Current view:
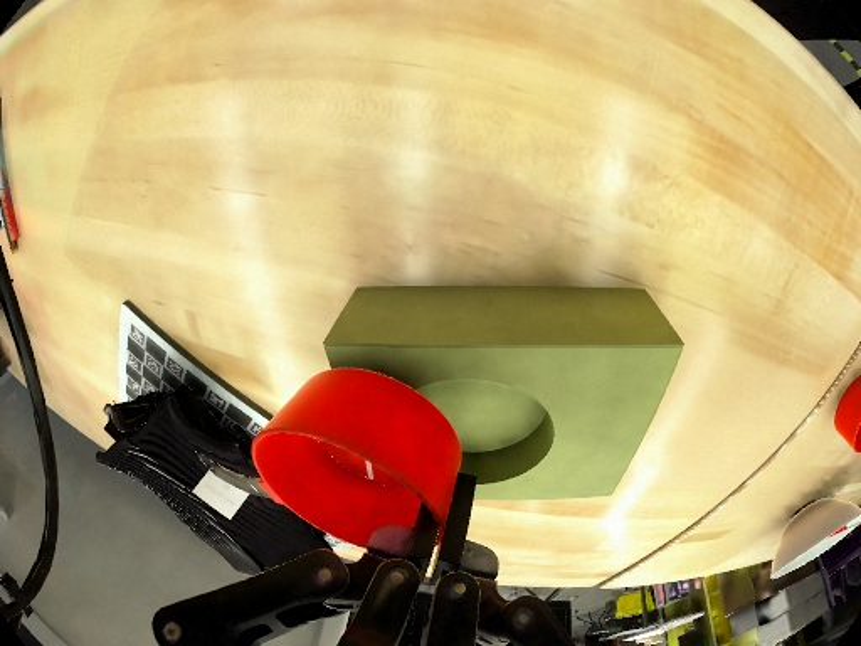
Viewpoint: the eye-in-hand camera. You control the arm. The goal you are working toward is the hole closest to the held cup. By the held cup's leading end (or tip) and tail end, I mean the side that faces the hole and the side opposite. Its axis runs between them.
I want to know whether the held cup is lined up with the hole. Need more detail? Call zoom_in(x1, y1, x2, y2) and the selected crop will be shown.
zoom_in(110, 160, 590, 640)
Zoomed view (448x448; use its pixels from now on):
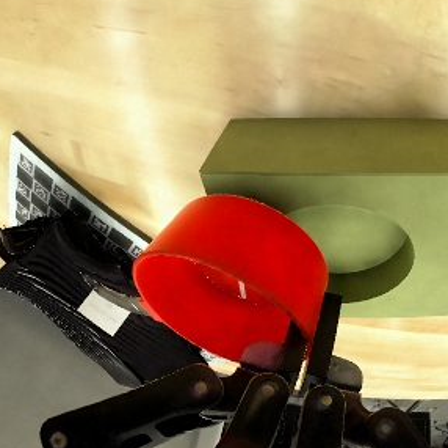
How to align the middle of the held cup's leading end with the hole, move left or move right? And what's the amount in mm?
38.0 mm right
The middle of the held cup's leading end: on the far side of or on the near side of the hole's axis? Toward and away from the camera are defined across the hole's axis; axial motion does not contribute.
Near side
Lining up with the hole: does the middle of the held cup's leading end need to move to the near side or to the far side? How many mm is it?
5.2 mm to the far side
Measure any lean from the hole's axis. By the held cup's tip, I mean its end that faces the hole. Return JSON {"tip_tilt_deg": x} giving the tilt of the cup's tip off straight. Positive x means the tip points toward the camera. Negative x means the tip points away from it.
{"tip_tilt_deg": -2}
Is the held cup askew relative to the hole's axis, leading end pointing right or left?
Right
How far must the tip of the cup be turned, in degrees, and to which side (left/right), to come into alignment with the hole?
9 degrees, left
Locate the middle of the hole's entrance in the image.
[335, 263]
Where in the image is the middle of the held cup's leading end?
[249, 257]
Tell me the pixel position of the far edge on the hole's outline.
[321, 302]
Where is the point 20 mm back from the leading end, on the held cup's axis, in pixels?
[230, 292]
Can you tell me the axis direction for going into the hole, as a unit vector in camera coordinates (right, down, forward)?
[0.12, -0.55, 0.83]
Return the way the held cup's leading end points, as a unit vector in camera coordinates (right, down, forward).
[0.27, -0.49, 0.83]
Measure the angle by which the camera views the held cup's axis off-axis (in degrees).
54
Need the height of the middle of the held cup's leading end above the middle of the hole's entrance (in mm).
8.8
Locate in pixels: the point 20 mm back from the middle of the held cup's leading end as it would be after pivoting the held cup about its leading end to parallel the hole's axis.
[238, 295]
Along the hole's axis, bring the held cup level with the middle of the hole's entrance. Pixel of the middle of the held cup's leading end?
[253, 242]
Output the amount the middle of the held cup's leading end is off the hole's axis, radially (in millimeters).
38.3
